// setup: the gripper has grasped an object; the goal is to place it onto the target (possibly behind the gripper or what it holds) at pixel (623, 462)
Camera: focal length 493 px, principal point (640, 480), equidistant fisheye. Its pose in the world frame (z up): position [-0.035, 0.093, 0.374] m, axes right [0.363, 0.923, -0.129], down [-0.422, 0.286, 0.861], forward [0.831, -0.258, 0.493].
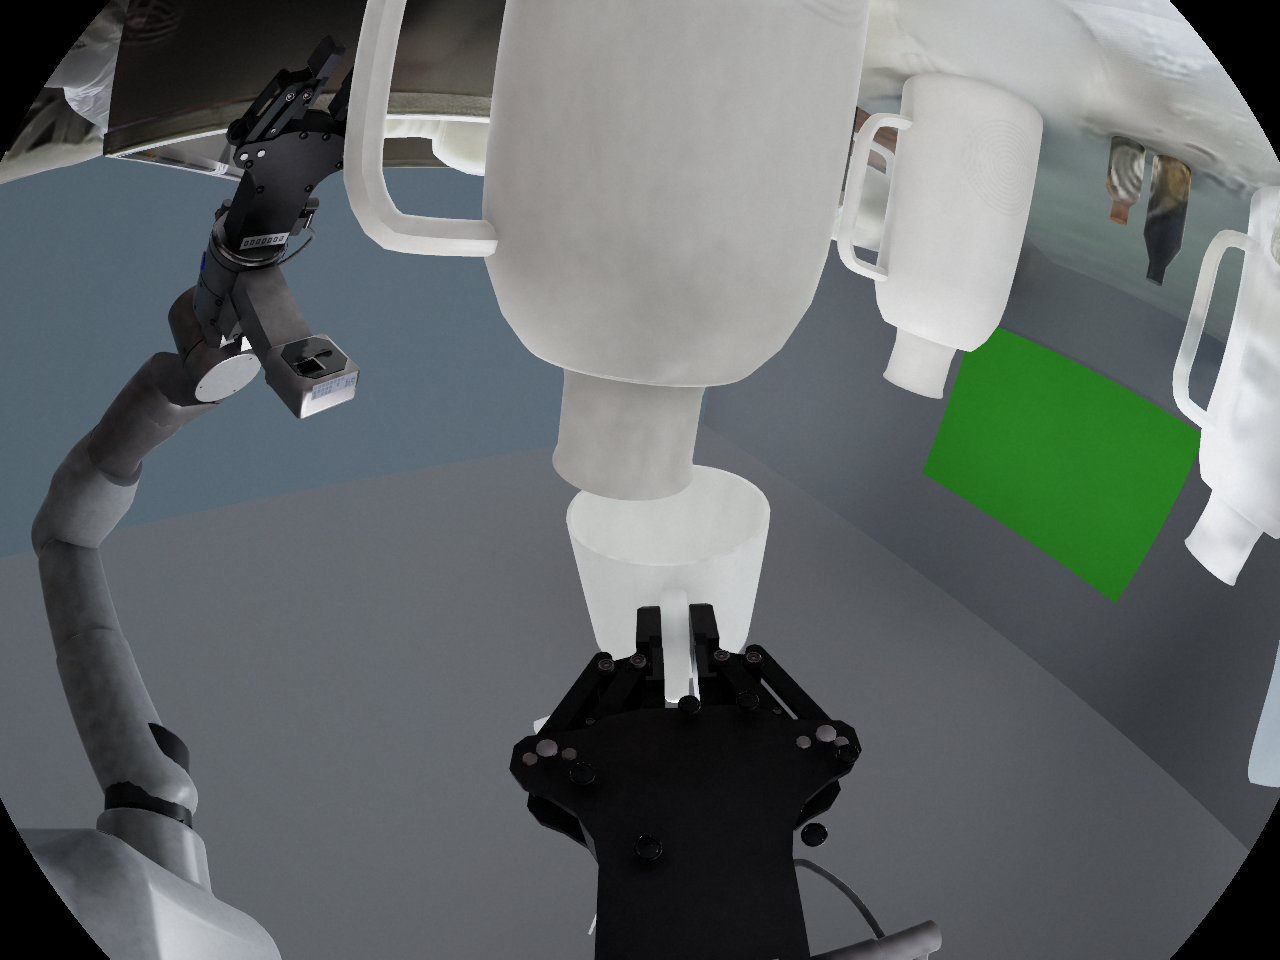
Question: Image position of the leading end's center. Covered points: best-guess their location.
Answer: (668, 505)
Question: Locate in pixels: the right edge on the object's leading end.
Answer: (769, 504)
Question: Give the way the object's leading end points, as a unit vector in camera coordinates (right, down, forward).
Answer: [-0.06, -0.90, -0.44]
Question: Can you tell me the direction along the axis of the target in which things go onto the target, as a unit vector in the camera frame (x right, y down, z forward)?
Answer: [0.13, -0.86, -0.49]
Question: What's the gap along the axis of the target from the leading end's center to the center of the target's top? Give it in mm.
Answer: 17 mm
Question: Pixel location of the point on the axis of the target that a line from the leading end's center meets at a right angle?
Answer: (619, 494)
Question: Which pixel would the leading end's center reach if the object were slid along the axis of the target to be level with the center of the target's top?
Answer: (674, 473)
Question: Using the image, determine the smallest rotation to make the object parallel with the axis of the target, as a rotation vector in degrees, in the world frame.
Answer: [11, 0, 0]
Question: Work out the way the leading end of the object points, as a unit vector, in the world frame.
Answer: [-0.01, -0.20, -0.98]
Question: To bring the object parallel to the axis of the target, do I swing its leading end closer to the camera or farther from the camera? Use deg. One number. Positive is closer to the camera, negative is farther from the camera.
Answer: +3
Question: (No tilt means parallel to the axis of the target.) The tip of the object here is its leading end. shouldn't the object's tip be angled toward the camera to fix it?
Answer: yes
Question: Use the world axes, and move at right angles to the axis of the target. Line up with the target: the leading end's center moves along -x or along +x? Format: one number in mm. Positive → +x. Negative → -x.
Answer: -4
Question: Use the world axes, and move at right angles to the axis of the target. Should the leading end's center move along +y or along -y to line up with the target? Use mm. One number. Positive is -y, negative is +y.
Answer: +22
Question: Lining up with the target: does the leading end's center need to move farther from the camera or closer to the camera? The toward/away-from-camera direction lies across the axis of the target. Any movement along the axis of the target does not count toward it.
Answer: Farther
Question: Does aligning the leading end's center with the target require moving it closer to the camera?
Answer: No
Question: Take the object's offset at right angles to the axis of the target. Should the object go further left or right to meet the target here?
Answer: left
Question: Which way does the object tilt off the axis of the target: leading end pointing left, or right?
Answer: Left
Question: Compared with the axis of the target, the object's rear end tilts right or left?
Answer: Right
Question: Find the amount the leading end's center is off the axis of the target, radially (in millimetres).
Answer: 23 mm
